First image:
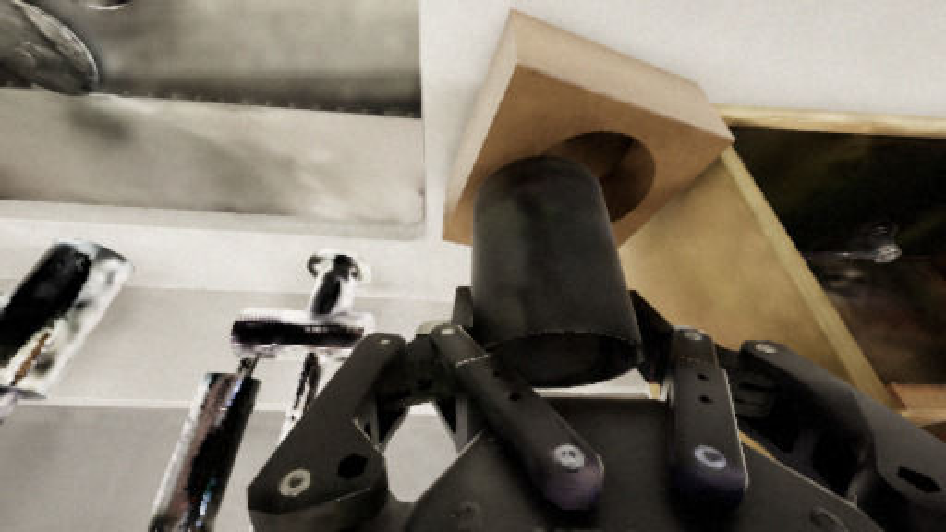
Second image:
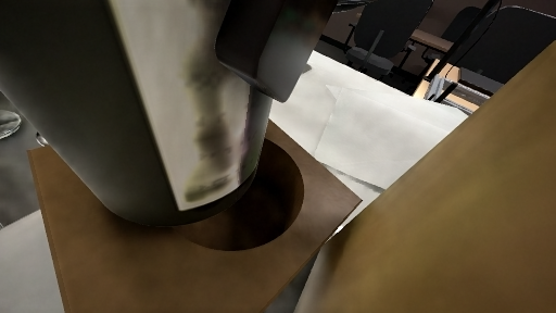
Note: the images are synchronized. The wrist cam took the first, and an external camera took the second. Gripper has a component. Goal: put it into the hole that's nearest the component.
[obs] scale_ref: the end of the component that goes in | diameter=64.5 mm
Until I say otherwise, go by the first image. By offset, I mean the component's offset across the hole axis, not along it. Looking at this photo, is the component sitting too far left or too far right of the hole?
It's sitting too far left.

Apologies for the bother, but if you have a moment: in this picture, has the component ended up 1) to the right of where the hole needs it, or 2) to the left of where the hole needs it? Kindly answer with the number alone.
2

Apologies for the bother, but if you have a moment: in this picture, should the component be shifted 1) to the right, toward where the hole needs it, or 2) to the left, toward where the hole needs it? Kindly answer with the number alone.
1
